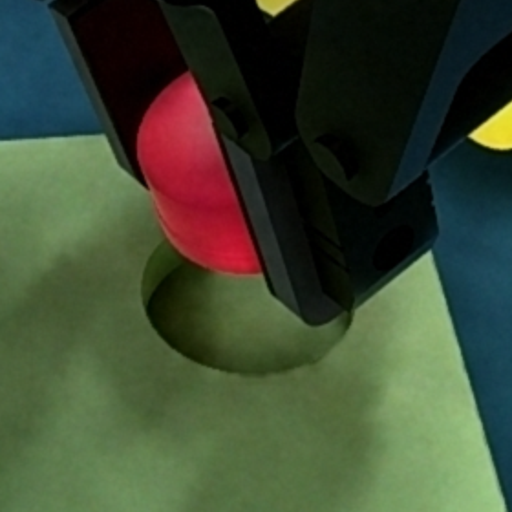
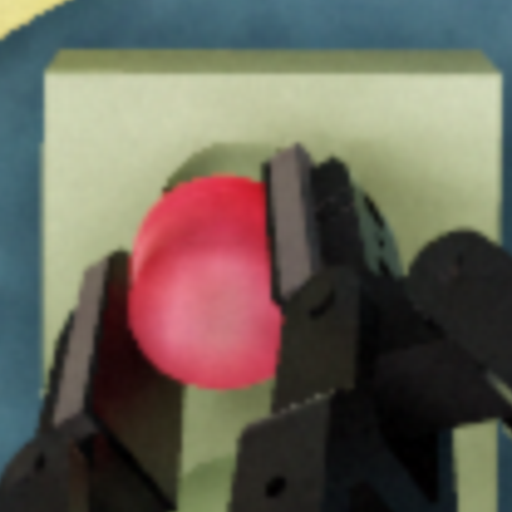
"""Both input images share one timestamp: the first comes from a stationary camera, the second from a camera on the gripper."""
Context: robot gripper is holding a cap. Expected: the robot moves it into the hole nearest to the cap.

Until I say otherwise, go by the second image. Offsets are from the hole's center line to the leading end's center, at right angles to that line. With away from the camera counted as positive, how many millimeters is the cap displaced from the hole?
-2.3 mm
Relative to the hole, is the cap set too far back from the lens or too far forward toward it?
Too far forward toward the lens, 2.3 mm.
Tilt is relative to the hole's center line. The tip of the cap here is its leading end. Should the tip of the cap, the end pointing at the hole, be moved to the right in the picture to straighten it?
Yes
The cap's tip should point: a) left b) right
b
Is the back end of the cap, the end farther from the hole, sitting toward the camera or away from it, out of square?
Away from it
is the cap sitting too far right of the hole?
no
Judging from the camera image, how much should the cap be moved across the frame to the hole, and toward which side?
3.2 mm toward the right
